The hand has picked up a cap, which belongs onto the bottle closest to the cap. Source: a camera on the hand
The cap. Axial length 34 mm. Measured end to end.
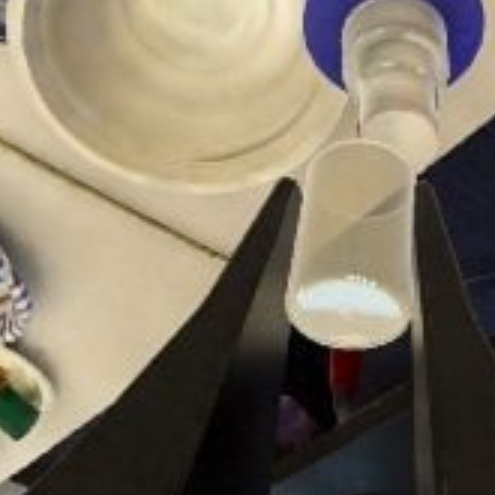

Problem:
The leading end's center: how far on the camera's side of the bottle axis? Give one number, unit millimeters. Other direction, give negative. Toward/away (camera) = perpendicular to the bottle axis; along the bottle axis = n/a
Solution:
+0.6
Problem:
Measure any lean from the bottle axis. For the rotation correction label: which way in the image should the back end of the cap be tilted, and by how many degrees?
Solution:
Right, 3°
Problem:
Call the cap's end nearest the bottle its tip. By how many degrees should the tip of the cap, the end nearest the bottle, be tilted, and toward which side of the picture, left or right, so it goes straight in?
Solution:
3° to the left
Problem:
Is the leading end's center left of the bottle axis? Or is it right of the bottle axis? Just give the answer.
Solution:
left
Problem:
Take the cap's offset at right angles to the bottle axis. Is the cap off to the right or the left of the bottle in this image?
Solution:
The left
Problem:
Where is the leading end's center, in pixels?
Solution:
(361, 181)
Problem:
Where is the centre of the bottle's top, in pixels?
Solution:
(399, 143)
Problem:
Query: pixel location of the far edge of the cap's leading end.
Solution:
(363, 219)
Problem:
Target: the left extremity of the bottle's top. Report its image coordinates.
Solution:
(359, 144)
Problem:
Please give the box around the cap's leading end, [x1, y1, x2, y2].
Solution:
[306, 139, 415, 219]
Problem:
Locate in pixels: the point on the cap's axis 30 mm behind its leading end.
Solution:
(349, 298)
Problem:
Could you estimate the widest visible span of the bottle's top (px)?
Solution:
79 px
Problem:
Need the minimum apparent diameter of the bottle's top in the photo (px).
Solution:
62 px
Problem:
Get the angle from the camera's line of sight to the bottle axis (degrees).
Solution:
39°
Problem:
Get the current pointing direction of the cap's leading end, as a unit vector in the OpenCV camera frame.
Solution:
[0.07, -0.68, 0.73]
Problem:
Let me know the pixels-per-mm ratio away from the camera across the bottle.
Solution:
3.6
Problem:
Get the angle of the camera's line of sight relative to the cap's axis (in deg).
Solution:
43°
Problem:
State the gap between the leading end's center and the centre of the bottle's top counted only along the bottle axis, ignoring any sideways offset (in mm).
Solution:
12.6 mm
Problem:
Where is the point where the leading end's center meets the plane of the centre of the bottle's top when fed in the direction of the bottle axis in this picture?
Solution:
(361, 142)
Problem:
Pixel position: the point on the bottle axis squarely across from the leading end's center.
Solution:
(401, 182)
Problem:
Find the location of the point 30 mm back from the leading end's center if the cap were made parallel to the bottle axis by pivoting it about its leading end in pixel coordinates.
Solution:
(359, 297)
